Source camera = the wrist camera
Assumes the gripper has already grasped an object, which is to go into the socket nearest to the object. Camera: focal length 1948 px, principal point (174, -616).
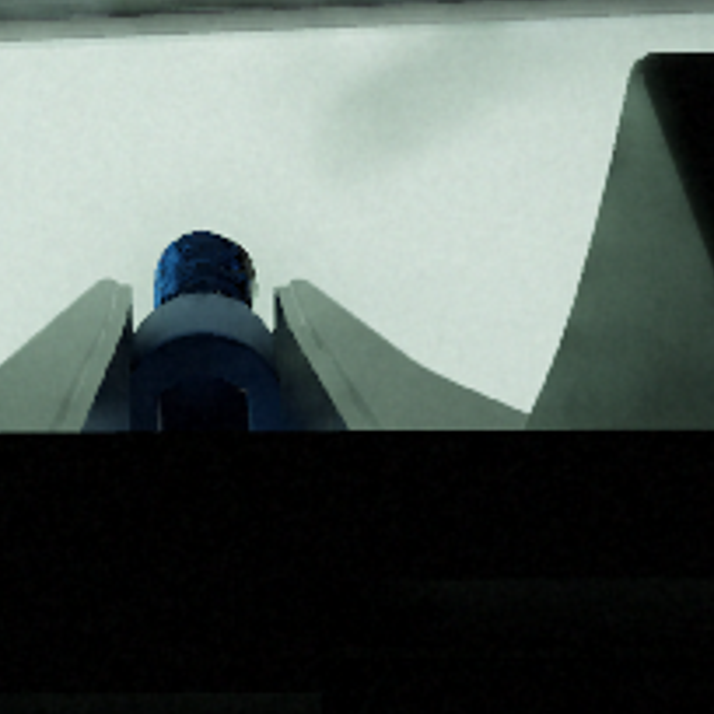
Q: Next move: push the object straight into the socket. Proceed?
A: No. Swing the object's tail end 4° to the left and 5° toward the top of the picture, pivoting on its leading end. Move the object 0.5 mm to the left and 4.7 mm toward the bottom of the picture. Then push it straight in.
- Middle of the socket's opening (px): (209, 284)
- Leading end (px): (201, 276)
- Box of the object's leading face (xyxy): [154, 227, 249, 326]
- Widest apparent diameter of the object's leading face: 99 px
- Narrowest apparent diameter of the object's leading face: 93 px
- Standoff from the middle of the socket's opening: 15.6 mm
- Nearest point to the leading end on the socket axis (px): (195, 334)
